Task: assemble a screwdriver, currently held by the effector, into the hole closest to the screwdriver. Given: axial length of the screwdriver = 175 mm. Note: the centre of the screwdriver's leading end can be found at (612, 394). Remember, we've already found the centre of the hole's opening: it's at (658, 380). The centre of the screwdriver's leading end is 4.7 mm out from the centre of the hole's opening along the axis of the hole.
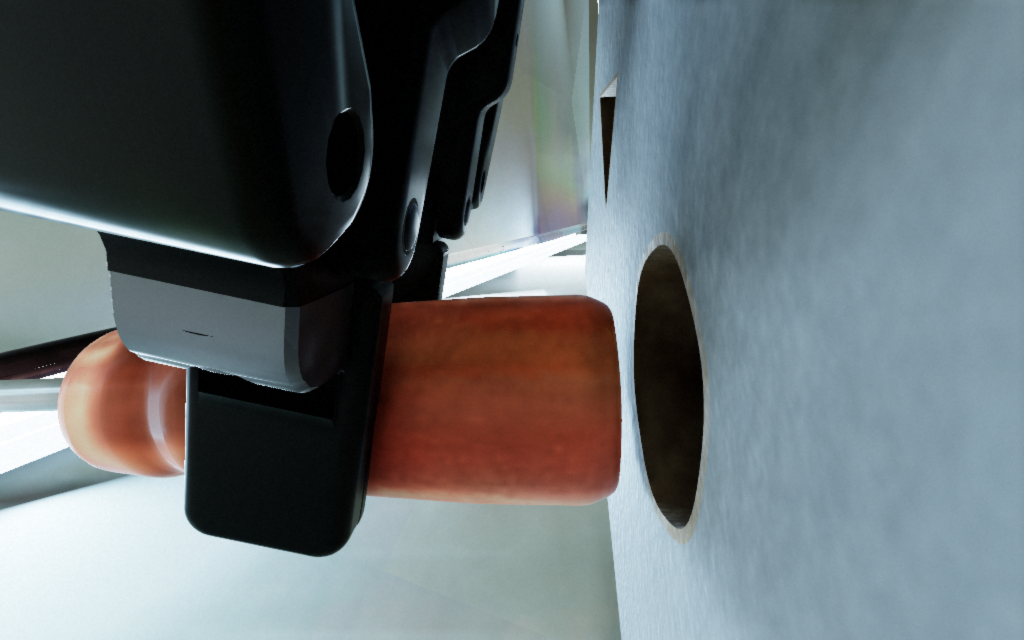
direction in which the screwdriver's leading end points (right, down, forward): [0.99, -0.02, -0.10]
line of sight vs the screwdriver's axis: 84 degrees
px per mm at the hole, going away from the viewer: 1.7
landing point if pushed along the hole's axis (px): (642, 394)
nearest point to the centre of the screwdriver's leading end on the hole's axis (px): (622, 381)
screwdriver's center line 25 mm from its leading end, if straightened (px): (457, 396)
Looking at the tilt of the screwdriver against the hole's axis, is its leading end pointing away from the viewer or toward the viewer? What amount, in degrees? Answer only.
1 degree toward
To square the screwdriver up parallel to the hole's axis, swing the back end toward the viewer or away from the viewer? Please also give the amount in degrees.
1 degree toward
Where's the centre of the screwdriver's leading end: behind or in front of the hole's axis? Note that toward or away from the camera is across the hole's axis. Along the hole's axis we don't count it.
behind
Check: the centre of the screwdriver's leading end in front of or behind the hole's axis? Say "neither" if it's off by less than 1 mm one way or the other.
behind
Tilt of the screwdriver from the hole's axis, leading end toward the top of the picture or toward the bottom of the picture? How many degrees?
0 degrees
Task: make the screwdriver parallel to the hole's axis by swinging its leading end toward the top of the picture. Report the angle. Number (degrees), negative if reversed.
0
